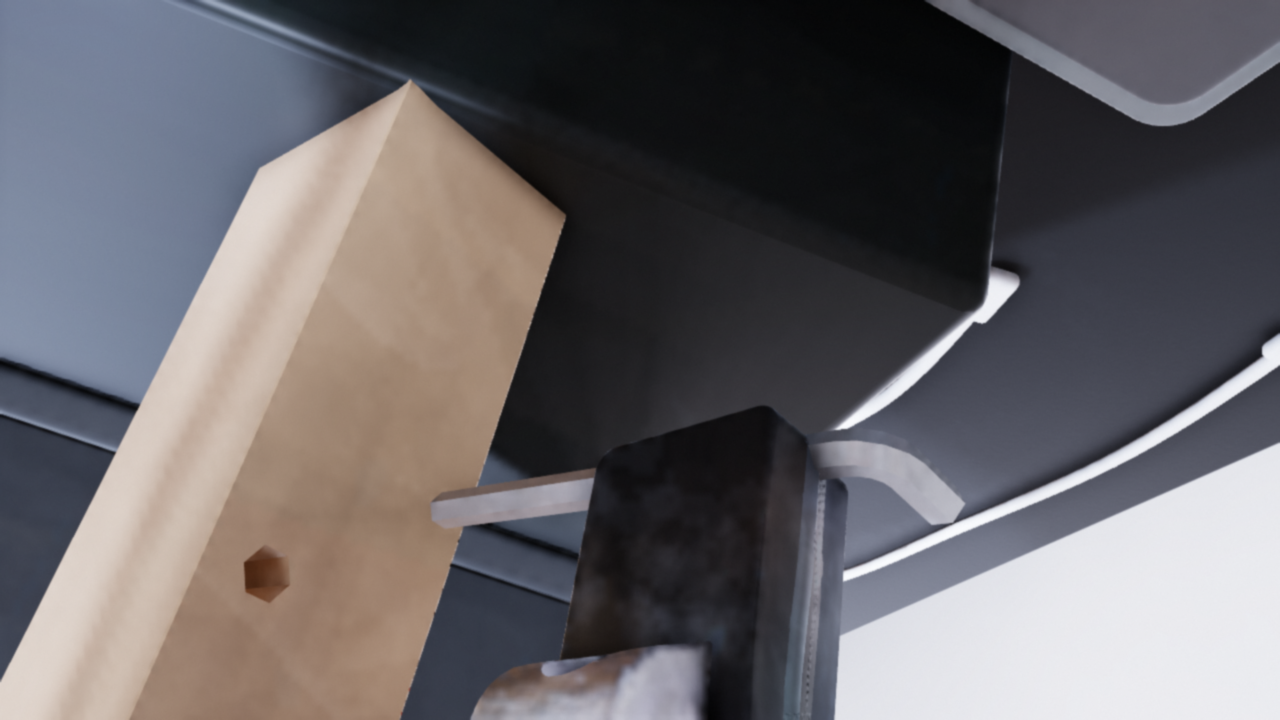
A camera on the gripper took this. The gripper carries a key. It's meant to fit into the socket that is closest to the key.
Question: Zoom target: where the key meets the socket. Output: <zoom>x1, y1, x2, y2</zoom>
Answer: <zoom>210, 210, 720, 720</zoom>
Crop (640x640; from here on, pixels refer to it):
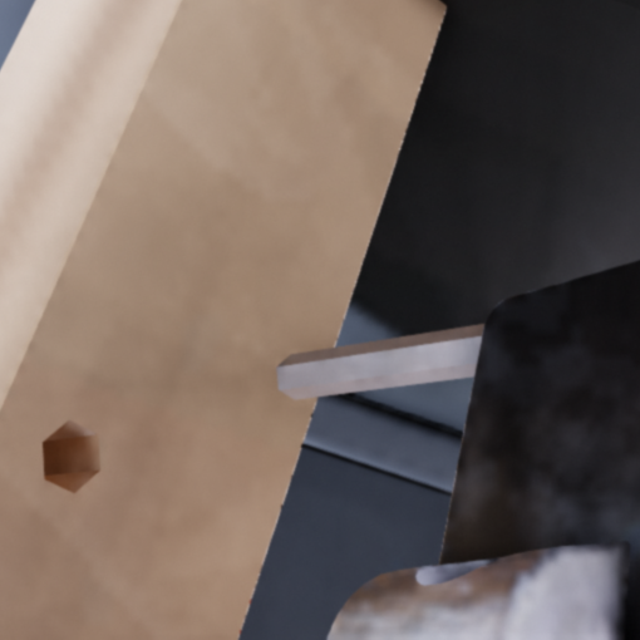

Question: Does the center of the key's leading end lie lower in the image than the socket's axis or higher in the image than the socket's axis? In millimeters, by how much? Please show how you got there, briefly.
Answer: Leading end at (292, 377), socket at (71, 456)
Gap along the axis ≈ 32.3 mm
Pushed straight in, it lands at (114, 404)
Its miss has a component of 46.0 px toward the top of the picture
Scale that way ≈ 9.18 px/mm
Offset = 46.0 / 9.18 = 5.0 mm
Answer: Higher, 5.0 mm

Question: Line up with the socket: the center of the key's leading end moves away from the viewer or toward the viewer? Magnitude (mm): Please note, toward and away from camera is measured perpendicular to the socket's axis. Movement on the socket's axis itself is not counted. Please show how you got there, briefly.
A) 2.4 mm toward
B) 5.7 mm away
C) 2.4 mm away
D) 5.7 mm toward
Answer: Leading end at (292, 377), socket at (71, 456)
Gap along the axis ≈ 32.3 mm
Pushed straight in, it lands at (114, 404)
Its miss has a component of 46.9 px away from the viewer
Scale that way ≈ 8.25 px/mm
Offset = 46.9 / 8.25 = 5.7 mm
Answer: D

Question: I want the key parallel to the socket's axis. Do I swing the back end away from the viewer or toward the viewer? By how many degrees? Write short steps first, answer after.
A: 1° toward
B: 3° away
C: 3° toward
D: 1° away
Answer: Leading end at (292, 377)
20 mm back along its center line: (441, 356)
If it were straight, that would be at (432, 355)
The difference has a component of 8.7 px away from the viewer
At about 8.28 px/mm, that's 8.7 / 8.28 = 1.1 mm
Its back end leans asin(1.1 / 20) = 3° that way, so its leading end points toward the viewer
Answer: C
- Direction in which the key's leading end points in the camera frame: [-0.76, 0.17, 0.62]
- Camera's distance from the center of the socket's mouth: 16.9 cm
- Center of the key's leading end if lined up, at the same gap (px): (250, 436)
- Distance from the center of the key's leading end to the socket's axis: 7.6 mm
